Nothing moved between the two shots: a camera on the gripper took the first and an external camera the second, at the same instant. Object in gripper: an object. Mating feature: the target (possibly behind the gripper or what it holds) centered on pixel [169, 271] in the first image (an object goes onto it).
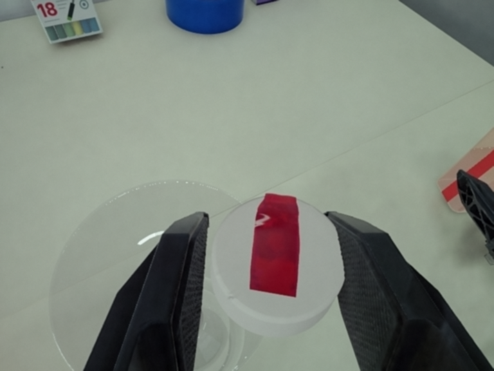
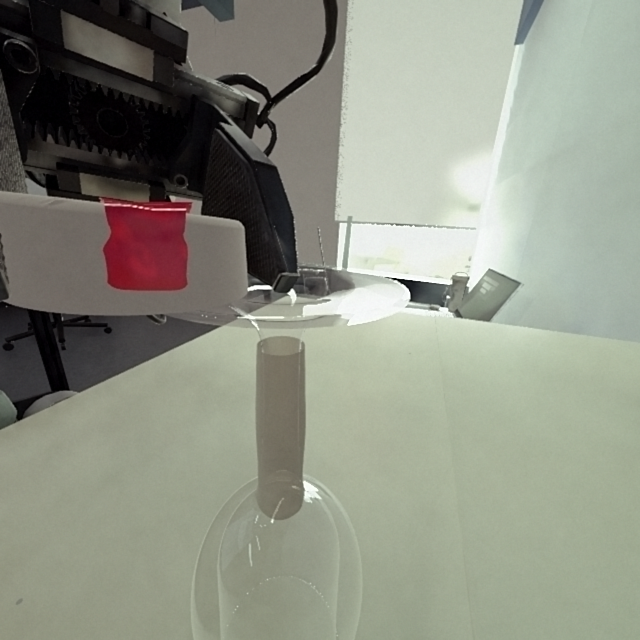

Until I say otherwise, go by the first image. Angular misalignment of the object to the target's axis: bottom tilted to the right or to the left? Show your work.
Bottom at (274,268)
10 mm back along its center line: (277,256)
If it were straight, that would be at (279,257)
The difference has a component of 2.3 px to the left
At about 3.4 px/mm, that's 2.3 / 3.4 = 0.7 mm
Its top leans asin(0.7 / 10) = 4° that way, so its bottom points to the right
So: right

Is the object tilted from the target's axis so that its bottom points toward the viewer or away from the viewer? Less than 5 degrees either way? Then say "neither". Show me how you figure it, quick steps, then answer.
If it were straight, the object would be seen about 21° from end-on
It's seen about 21° from end-on
Its top leans 21 - 21 = 0°
So: neither

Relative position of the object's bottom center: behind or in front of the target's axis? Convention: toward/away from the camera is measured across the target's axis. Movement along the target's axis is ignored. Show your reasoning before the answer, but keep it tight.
The first image: bottom at (274,268), target at (169,271)
The second image: bottom at (145,286), target at (281,282)
Let g be the gap along the axis, d the offset away from the first image's camera, and s the offset to the right in the first image
s ≈ 32.8 mm
In the first image it looks -11.4 mm out along the axis: 0.33 g + 0.83 d - 0.44 s = -11.4
In the second image it looks -1.3 mm out along the axis: 0.98 g - 0.17 d - 0.09 s = -1.3
Solving: g = 2.2 mm, d = 2.8 mm
So: behind
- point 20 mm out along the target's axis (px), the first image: (161,247)
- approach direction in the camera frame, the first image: [-0.09, 0.54, 0.84]
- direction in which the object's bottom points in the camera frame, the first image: [-0.03, 0.56, 0.83]
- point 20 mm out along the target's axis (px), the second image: (281,206)
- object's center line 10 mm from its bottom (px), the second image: (141,235)
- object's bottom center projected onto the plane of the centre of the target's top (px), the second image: (147,297)
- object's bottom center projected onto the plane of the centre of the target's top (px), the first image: (273,270)

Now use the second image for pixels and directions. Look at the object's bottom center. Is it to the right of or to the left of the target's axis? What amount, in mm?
30.4 mm left

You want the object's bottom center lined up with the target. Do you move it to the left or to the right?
right

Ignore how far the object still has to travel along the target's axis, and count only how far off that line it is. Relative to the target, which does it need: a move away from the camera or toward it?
away

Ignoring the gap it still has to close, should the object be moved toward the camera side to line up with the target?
No
